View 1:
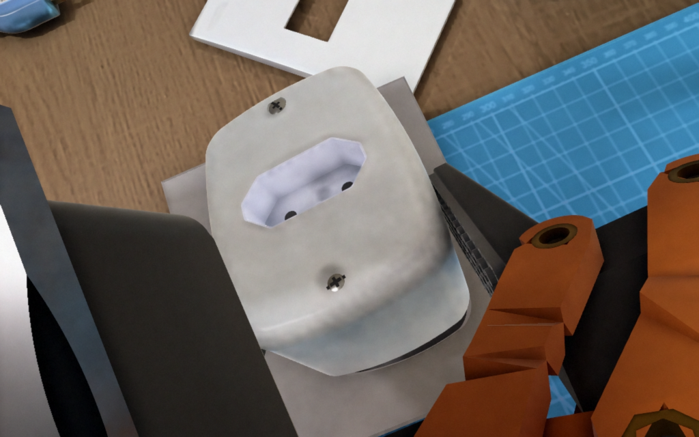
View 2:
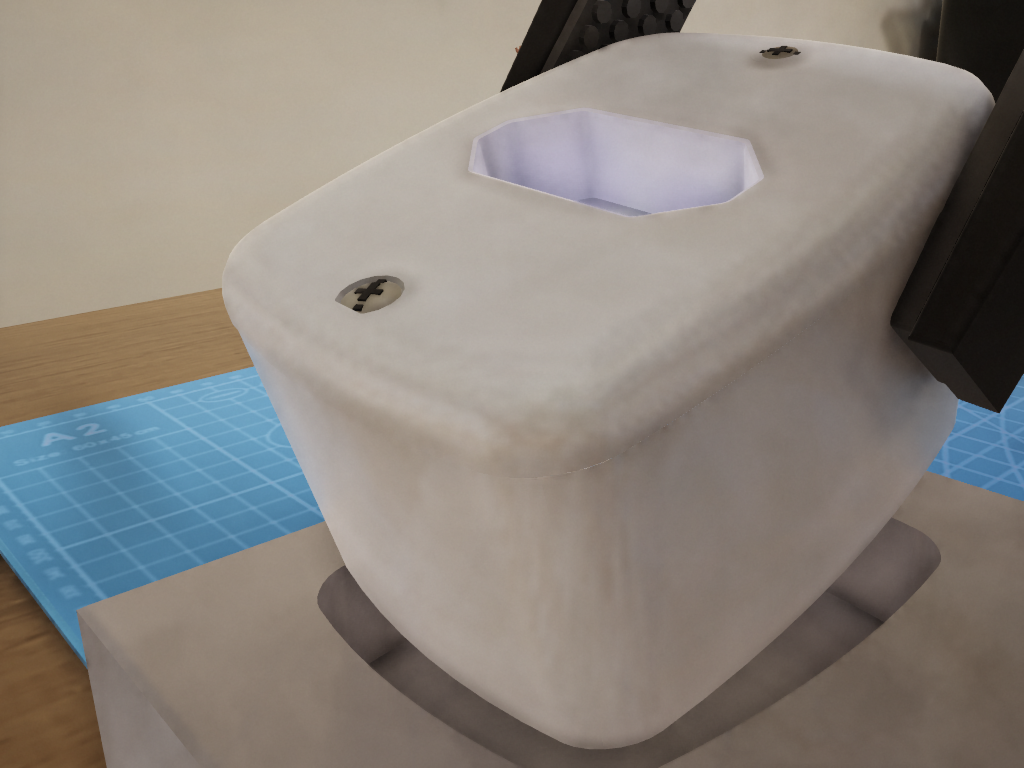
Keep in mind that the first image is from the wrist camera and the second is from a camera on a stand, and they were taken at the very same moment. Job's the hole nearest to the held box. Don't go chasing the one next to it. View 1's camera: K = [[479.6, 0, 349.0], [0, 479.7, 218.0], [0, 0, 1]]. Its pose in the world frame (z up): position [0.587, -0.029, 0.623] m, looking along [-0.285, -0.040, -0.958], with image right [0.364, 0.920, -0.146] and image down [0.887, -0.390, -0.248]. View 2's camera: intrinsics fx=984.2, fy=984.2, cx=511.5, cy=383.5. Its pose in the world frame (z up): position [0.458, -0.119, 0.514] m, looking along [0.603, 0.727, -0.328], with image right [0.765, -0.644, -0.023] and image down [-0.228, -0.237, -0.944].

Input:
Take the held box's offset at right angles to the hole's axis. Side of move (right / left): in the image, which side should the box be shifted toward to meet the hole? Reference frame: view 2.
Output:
Left
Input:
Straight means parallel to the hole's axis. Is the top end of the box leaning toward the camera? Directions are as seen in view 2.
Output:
Yes
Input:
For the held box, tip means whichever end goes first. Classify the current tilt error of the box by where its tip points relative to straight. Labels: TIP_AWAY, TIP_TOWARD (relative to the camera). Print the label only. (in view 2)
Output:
TIP_AWAY
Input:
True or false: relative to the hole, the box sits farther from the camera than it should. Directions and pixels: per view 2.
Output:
True
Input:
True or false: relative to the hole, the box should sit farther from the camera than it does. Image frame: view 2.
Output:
False
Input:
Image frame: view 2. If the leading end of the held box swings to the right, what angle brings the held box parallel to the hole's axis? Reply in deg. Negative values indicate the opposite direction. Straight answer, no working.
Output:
-7
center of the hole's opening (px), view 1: (364, 254)
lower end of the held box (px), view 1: (360, 252)
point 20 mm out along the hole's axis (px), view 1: (357, 244)
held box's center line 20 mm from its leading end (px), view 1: (339, 226)
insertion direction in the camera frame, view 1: [0.15, 0.25, 0.96]
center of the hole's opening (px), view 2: (636, 566)
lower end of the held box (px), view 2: (648, 476)
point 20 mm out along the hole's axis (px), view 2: (639, 434)
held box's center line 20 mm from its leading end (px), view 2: (632, 358)
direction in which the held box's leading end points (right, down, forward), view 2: [0.18, 0.80, 0.58]
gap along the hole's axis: 13.5 mm
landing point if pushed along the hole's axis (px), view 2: (646, 564)
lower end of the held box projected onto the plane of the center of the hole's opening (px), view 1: (364, 258)
